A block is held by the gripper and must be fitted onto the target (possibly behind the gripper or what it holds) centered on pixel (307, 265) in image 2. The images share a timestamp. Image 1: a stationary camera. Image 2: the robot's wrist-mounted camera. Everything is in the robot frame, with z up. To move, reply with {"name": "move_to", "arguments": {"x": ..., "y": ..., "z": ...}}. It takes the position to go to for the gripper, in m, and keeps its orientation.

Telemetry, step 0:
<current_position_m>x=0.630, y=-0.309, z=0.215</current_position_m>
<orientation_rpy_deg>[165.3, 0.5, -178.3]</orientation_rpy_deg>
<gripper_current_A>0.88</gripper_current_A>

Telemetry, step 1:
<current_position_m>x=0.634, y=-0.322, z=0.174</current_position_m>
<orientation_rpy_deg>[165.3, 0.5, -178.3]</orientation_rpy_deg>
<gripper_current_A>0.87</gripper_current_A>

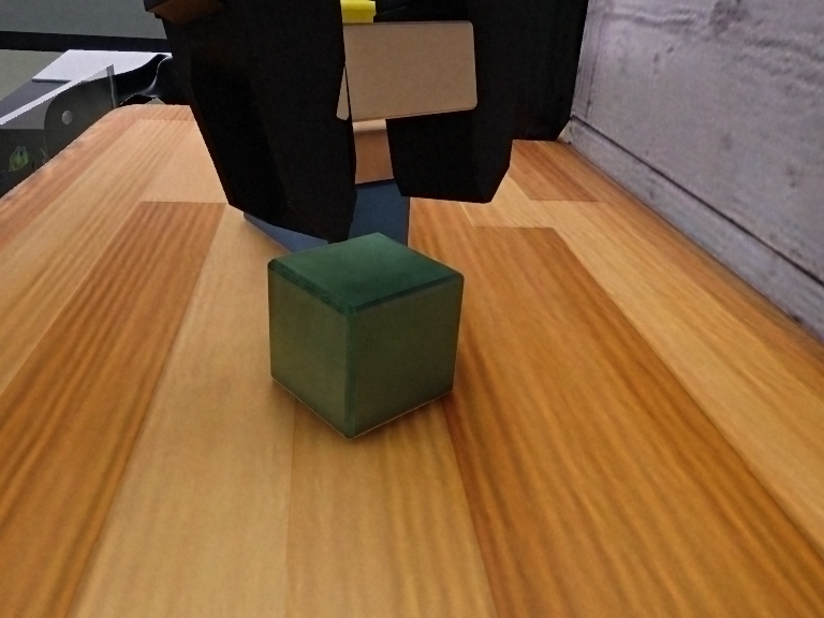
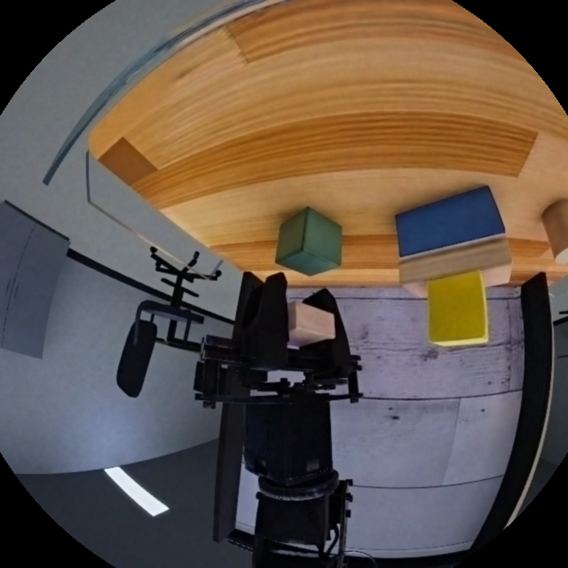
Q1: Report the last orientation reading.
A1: [165.3, 0.5, -178.3]
